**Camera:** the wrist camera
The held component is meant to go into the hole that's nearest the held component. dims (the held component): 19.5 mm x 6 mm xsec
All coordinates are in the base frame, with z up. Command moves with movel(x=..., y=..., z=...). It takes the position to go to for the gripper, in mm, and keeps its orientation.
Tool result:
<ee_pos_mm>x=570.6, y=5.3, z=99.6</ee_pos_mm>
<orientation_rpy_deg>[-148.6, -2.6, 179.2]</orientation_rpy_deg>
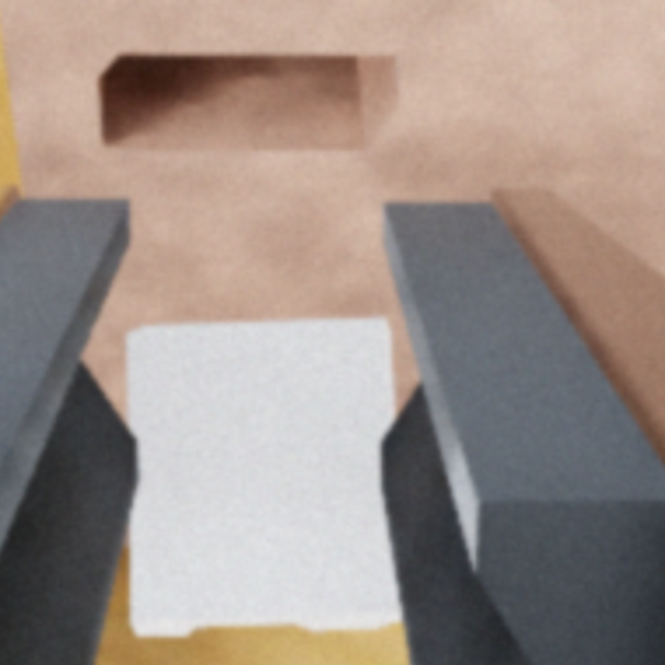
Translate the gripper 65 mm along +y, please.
movel(x=570.6, y=70.3, z=99.6)
